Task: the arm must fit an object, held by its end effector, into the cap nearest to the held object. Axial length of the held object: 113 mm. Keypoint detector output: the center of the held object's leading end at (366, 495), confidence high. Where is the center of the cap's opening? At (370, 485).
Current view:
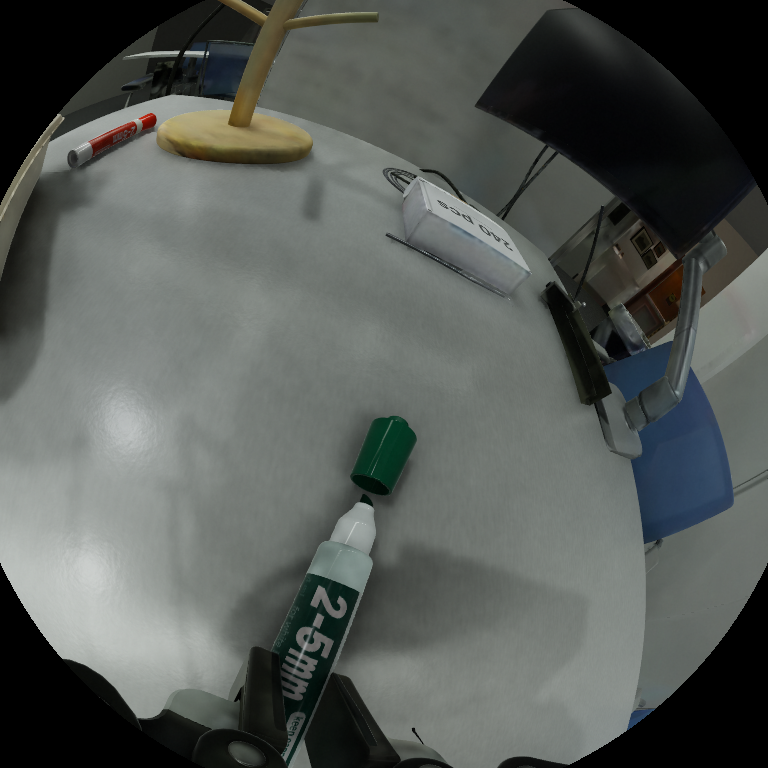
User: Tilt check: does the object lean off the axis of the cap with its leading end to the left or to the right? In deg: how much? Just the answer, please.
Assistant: left, 3°
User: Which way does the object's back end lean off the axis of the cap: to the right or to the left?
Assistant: right
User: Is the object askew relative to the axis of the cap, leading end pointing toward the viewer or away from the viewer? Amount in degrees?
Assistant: away, 9°
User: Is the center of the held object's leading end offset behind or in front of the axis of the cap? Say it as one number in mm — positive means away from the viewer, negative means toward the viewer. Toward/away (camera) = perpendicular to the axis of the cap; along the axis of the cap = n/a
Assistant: 3
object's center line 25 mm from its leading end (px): (340, 560)
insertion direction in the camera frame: [0.36, -0.69, 0.63]
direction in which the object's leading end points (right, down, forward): [0.28, -0.60, 0.75]
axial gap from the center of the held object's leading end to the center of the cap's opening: 3 mm
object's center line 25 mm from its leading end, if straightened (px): (336, 560)
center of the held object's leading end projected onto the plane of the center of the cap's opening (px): (369, 487)
